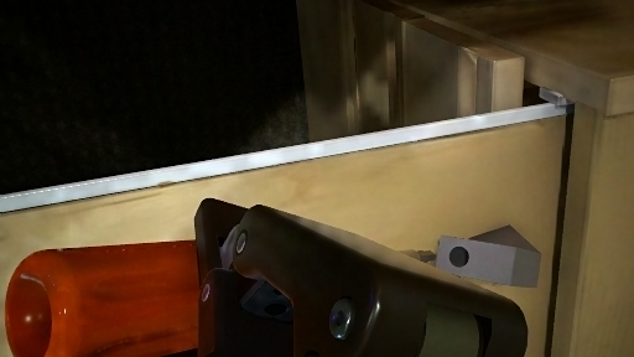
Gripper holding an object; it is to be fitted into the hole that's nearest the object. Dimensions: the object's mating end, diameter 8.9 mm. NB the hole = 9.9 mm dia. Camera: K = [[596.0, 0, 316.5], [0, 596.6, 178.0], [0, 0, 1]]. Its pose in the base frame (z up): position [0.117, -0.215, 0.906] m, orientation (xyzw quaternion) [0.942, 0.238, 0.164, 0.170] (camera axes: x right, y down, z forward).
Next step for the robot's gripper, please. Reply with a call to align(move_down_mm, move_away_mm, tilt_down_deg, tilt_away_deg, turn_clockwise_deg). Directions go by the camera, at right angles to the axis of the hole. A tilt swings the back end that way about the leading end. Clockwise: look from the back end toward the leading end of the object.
align(-1.4, -7.5, -8, -4, 0)

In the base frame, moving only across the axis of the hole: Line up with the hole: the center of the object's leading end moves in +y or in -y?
+y

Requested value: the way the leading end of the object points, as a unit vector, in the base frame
[0.83, 0.10, -0.54]

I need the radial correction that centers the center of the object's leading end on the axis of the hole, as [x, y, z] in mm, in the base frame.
[3.3, 4.8, 4.8]
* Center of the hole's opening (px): (458, 256)
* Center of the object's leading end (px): (434, 255)
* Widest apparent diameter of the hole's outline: 21 px
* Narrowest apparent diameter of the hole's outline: 20 px
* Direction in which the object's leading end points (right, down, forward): [0.62, 0.03, 0.78]
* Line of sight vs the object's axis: 28 degrees
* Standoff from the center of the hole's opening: 11.4 mm
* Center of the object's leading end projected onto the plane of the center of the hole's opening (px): (443, 257)
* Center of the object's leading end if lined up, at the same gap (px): (450, 255)
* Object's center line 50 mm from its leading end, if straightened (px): (385, 247)
